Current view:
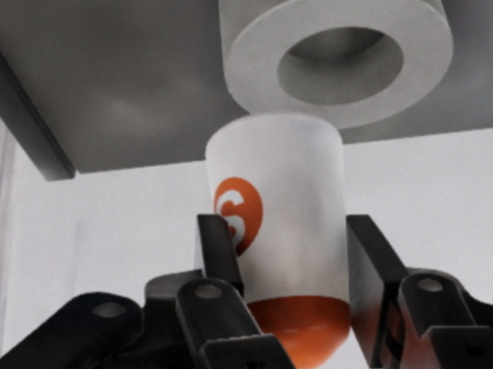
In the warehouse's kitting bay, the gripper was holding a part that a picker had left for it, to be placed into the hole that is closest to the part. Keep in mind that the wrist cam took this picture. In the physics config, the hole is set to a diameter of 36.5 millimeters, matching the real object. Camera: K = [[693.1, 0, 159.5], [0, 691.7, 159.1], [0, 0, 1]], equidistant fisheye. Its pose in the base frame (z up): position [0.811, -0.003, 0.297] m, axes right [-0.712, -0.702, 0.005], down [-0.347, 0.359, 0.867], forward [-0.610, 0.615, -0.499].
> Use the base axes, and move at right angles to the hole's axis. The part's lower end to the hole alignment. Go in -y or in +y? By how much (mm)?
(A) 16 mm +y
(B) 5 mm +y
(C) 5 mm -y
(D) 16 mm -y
D
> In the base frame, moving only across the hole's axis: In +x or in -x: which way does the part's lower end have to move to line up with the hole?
-x
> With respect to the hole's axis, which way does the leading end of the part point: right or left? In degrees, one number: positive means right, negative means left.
0.1
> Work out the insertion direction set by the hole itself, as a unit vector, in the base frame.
[0.00, 0.00, -1.00]
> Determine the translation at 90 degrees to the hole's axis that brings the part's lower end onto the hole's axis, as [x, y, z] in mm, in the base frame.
[-13.8, -16.4, 0.0]
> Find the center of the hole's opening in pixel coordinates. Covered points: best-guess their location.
(340, 68)
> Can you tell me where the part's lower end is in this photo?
(273, 144)
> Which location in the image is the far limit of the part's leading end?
(280, 174)
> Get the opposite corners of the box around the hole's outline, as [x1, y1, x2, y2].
[276, 26, 403, 105]
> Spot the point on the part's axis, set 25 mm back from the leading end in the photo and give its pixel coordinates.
(281, 232)
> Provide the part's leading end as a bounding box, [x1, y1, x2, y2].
[205, 107, 340, 175]
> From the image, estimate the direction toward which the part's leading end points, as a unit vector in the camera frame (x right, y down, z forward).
[-0.01, -0.88, 0.48]
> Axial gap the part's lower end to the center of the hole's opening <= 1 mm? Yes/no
no
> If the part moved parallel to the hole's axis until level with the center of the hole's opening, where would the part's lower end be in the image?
(265, 72)
